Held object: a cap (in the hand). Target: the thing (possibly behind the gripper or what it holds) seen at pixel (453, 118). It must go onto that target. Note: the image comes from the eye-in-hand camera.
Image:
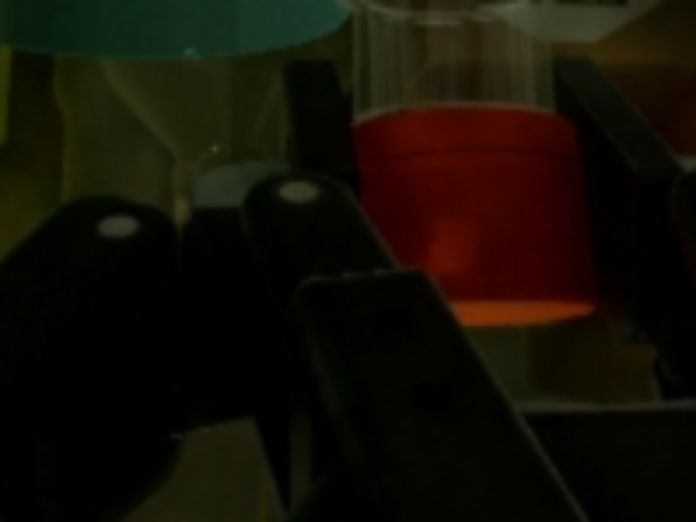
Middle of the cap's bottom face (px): [450, 136]
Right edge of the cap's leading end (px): [574, 129]
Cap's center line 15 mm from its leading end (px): [461, 253]
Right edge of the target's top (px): [555, 117]
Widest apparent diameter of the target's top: 199 px
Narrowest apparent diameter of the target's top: 31 px
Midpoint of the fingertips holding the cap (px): [433, 123]
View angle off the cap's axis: 77°
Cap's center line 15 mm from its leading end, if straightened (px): [456, 254]
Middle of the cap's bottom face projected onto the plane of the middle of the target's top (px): [449, 118]
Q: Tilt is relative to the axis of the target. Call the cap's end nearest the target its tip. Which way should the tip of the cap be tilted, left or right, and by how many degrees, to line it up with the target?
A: Right, 3 degrees
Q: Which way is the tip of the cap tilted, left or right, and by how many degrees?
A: Left, 3 degrees
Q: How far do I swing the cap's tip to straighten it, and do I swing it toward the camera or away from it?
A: 5°, toward the camera
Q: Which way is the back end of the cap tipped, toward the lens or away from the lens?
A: Toward the lens
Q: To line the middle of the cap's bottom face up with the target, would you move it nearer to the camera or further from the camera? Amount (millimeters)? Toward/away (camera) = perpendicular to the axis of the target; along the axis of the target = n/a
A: Unclear from this view: probably between 2 mm nearer and 11 mm further. I'd look again from closer, or from another side.
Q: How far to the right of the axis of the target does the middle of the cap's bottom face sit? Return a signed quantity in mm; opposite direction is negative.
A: 0
